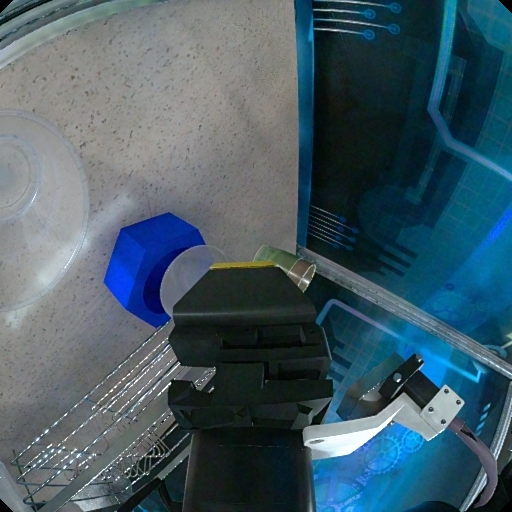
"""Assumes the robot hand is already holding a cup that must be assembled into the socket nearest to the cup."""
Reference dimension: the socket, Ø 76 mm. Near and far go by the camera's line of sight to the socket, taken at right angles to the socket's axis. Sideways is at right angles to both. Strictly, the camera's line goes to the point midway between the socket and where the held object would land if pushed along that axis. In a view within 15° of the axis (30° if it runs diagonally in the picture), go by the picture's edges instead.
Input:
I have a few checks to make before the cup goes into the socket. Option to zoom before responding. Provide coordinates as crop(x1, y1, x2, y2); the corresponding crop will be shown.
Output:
crop(80, 180, 240, 340)
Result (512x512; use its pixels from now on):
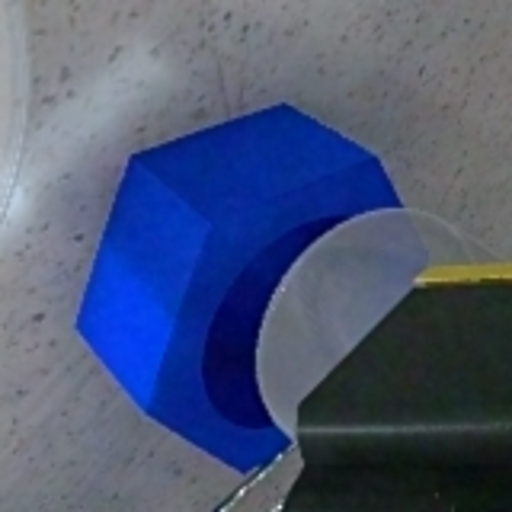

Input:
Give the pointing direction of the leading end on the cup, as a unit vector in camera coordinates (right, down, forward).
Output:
[-0.70, -0.33, 0.63]

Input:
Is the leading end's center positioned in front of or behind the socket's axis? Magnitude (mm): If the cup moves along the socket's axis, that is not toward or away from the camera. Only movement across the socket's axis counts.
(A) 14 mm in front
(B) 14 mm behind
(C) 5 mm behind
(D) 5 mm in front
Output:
A

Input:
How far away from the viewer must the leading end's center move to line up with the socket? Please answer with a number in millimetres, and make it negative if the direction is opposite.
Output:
14

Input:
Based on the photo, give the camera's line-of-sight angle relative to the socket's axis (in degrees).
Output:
53°

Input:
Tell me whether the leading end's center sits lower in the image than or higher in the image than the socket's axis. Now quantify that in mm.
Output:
higher, 11 mm

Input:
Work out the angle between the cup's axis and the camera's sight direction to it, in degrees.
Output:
43°

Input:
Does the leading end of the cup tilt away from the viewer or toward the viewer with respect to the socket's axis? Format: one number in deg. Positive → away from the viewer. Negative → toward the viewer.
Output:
15

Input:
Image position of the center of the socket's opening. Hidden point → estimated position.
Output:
[303, 327]

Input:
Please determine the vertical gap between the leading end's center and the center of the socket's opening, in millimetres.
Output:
32 mm

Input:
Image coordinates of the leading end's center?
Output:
[376, 335]

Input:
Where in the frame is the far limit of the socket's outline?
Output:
[356, 365]
